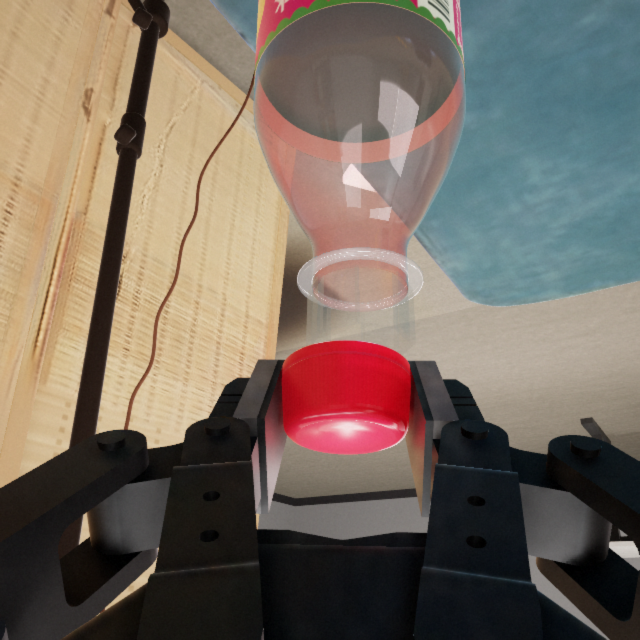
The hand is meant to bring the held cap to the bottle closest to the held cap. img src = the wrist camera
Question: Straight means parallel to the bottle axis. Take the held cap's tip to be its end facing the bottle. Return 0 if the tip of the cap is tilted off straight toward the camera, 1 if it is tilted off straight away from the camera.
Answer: 1

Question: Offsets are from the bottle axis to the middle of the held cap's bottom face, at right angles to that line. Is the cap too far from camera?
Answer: Yes

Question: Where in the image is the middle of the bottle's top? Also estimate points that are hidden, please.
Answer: (360, 344)

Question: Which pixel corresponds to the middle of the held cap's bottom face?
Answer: (346, 369)

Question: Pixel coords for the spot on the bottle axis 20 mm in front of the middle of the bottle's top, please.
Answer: (361, 425)

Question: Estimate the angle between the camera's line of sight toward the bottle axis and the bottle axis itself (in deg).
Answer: 67.1 degrees

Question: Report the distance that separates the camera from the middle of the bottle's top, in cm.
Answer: 14.9 cm

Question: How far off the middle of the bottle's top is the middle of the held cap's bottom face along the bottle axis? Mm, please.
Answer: 3.7 mm

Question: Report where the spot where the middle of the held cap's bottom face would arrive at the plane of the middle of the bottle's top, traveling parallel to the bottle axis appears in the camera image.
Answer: (346, 355)

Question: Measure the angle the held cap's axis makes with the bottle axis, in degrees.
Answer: 5.0 degrees
